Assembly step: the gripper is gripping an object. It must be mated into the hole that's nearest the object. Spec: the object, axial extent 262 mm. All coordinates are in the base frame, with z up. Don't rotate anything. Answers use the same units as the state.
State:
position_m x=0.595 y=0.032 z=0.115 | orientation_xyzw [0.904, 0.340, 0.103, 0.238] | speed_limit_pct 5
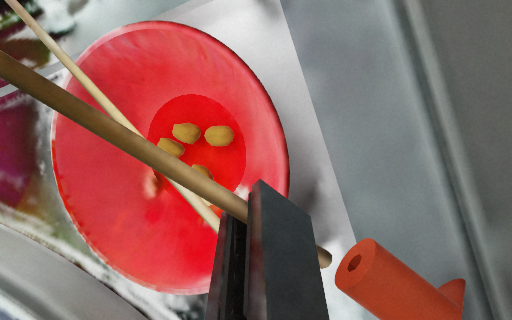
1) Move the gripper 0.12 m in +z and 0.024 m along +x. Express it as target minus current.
x=0.024 y=0.000 z=0.120
